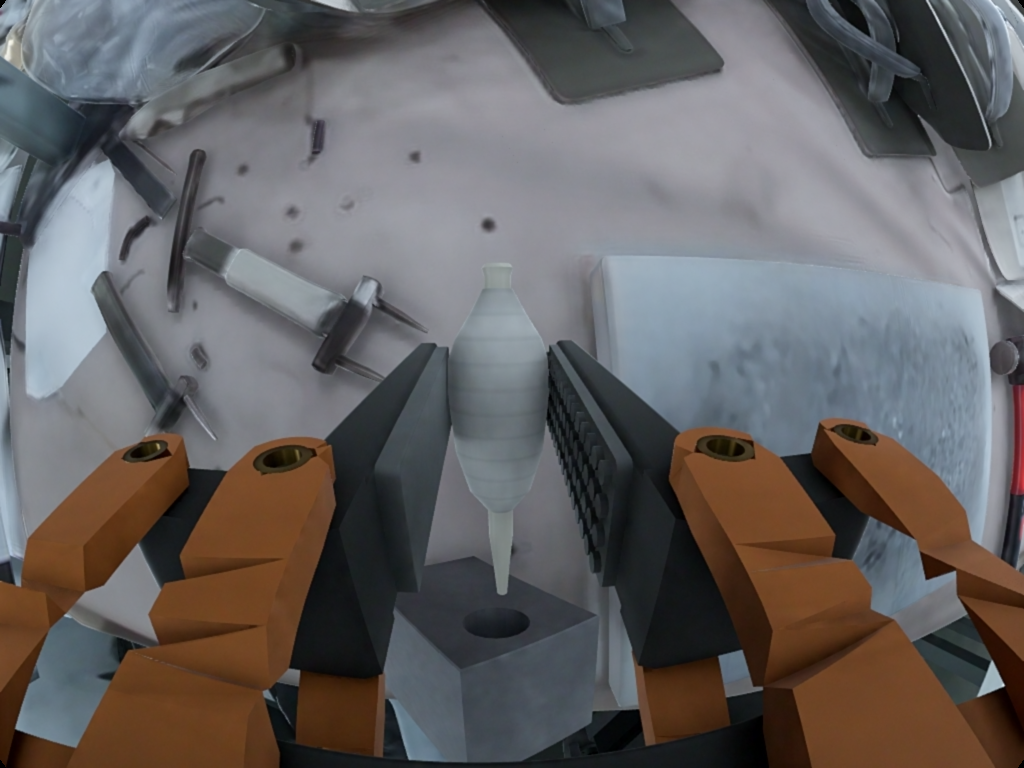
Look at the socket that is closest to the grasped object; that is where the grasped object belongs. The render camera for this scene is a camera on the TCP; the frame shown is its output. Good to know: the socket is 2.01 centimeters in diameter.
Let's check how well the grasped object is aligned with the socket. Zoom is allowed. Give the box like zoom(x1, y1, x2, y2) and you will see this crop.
zoom(340, 420, 660, 740)
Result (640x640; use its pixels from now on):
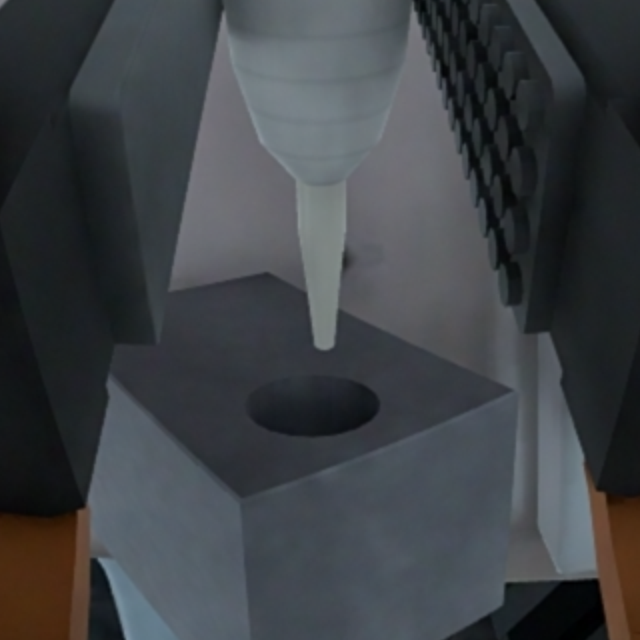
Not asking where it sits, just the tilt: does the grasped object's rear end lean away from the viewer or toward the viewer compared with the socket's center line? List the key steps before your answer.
If it were straight, the grasped object would be seen about 65° from end-on
It's seen about 53° from end-on
Its rear end leans 65 - 53 = 12° toward the viewer, so its leading end points away from the viewer
So: Toward
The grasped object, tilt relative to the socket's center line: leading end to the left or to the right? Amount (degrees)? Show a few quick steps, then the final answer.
Leading end at (324, 344)
30 mm back along its center line: (321, 161)
If it were straight, that would be at (321, 146)
The difference has a component of 0.9 px to the left
At about 7.45 px/mm, that's 0.9 / 7.45 = 0.1 mm
Its rear end leans asin(0.1 / 30) = 0° that way
So: 0°
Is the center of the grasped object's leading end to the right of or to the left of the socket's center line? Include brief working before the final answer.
Leading end at (324, 344), socket at (312, 404)
Gap along the axis ≈ 10.3 mm
Pushed straight in, it lands at (325, 404)
Its miss has a component of 13.1 px to the right
Scale that way ≈ 6.76 px/mm
Offset = 13.1 / 6.76 = 1.9 mm
So: Right
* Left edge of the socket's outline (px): (244, 404)
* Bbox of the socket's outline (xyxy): [245, 375, 379, 436]
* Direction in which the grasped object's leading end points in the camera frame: [0.01, 0.99, 0.17]
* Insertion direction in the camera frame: [0.01, 1.00, -0.04]
